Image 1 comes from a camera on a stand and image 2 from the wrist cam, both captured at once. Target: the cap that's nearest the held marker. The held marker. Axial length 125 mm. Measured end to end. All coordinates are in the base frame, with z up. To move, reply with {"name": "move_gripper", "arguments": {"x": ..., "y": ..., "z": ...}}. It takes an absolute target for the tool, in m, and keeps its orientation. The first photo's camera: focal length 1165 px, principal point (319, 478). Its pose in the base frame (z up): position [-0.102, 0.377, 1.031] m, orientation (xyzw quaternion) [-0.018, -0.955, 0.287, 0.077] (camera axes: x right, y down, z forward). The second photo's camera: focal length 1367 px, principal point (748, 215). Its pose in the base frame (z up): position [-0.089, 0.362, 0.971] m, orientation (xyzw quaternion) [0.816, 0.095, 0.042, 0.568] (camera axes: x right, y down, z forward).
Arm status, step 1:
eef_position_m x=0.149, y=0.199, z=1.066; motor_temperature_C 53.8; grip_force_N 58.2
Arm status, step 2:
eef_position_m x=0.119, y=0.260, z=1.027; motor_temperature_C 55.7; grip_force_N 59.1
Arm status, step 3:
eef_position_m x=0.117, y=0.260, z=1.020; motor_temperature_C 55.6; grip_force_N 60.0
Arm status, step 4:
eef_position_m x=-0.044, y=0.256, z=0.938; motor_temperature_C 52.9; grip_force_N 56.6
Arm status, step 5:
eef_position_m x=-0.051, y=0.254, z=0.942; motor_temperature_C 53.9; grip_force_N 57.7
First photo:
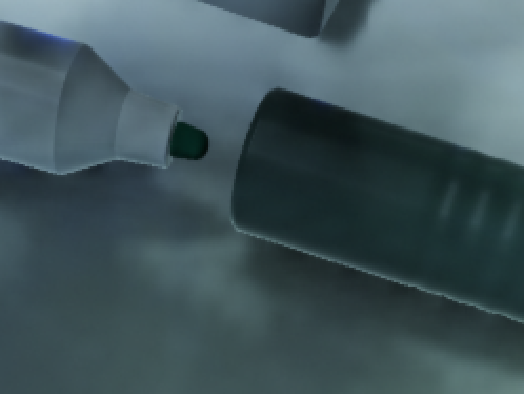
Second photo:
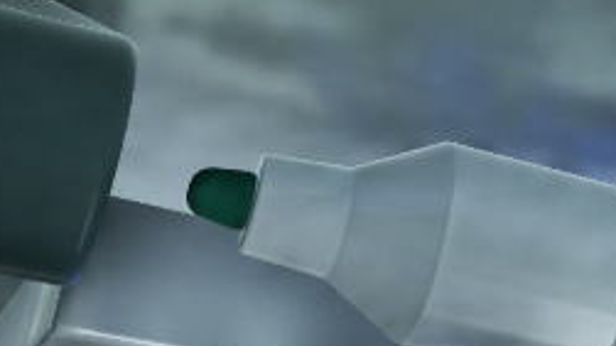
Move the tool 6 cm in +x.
{"name": "move_gripper", "arguments": {"x": 0.009, "y": 0.254, "z": 0.942}}

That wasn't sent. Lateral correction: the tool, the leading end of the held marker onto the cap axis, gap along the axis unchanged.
{"name": "move_gripper", "arguments": {"x": -0.052, "y": 0.252, "z": 0.941}}

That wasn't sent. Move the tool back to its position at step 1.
{"name": "move_gripper", "arguments": {"x": 0.149, "y": 0.199, "z": 1.066}}
